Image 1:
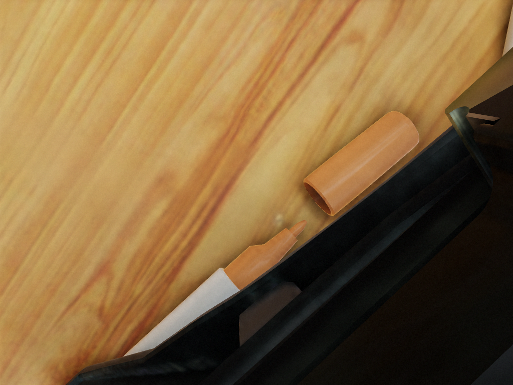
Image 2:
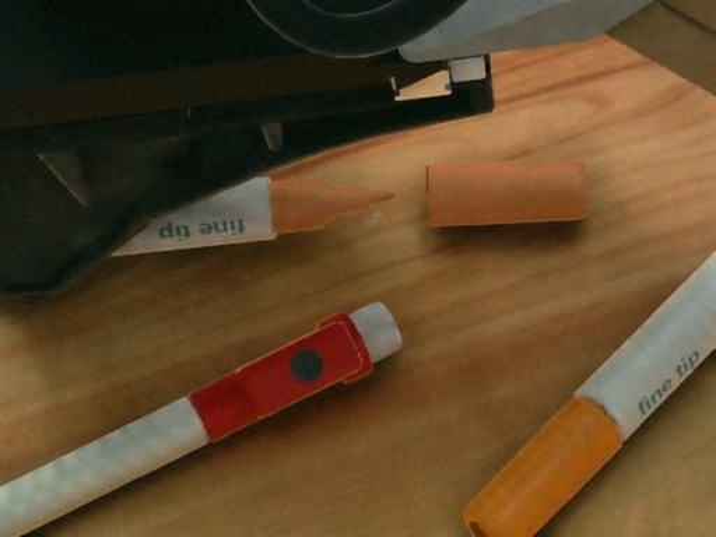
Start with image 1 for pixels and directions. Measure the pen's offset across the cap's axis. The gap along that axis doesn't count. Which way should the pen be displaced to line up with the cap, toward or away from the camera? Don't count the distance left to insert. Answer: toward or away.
away
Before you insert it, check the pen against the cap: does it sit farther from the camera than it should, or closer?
Closer
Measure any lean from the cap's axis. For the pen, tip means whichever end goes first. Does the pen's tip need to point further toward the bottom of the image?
Yes
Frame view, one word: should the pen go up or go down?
up
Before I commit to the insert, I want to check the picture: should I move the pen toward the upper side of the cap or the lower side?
Move it toward the upper side in the picture.
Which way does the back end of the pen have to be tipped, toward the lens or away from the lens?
Toward the lens
